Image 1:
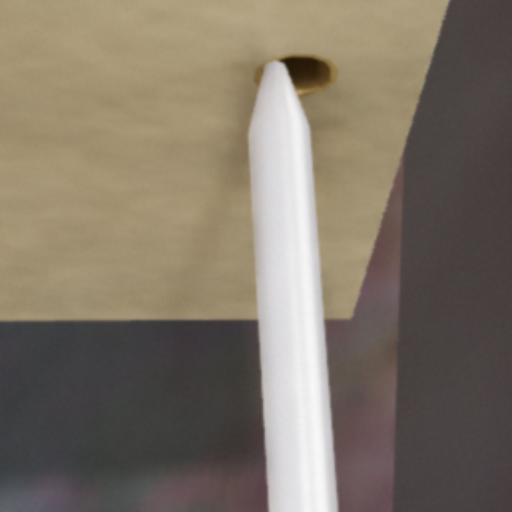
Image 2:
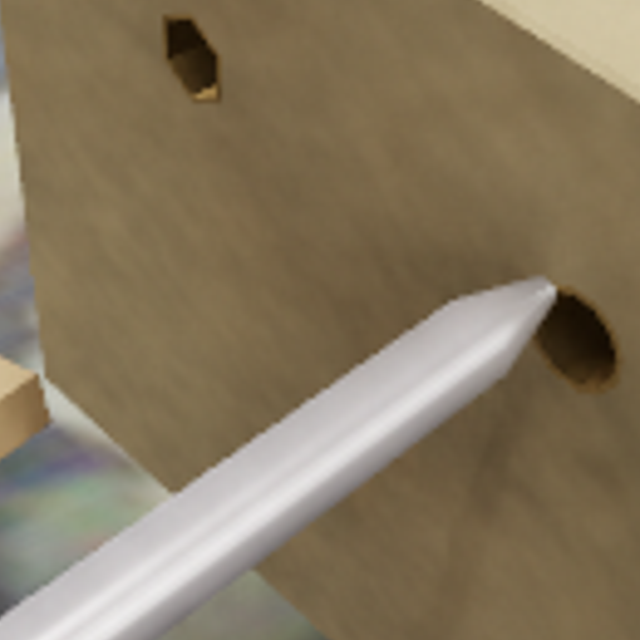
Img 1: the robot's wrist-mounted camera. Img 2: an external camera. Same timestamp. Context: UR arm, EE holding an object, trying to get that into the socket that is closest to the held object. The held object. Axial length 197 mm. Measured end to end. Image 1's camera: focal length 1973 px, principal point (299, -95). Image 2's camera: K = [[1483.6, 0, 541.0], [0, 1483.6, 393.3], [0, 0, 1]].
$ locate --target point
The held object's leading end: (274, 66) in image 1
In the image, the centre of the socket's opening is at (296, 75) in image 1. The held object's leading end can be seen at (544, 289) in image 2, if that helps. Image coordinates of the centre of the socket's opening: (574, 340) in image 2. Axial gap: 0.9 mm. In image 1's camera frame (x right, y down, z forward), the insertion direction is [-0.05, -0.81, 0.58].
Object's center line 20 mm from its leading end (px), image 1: (288, 290)
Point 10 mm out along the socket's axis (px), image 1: (302, 178)
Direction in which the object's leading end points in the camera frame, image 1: [-0.06, -0.85, 0.53]
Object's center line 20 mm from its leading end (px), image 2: (284, 479)
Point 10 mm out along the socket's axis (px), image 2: (456, 420)
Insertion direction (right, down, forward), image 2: [0.66, -0.46, 0.59]
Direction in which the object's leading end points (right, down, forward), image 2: [0.66, -0.52, 0.55]
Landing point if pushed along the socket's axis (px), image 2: (554, 283)
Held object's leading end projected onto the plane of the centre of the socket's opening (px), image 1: (274, 57)
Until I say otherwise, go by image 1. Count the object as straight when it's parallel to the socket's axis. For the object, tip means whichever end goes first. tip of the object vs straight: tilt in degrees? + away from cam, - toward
-4°
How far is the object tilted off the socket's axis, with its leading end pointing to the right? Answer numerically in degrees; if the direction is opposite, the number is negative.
0
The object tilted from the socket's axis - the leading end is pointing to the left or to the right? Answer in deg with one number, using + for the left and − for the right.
0
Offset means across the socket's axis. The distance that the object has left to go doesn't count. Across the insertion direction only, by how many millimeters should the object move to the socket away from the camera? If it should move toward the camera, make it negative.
+3 mm
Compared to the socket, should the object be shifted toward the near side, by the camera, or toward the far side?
Toward the far side, 3 mm.
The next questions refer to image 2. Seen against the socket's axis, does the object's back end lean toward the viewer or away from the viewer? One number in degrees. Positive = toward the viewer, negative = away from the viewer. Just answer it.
-3
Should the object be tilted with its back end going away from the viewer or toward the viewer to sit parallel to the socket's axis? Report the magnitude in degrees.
Toward, 3°
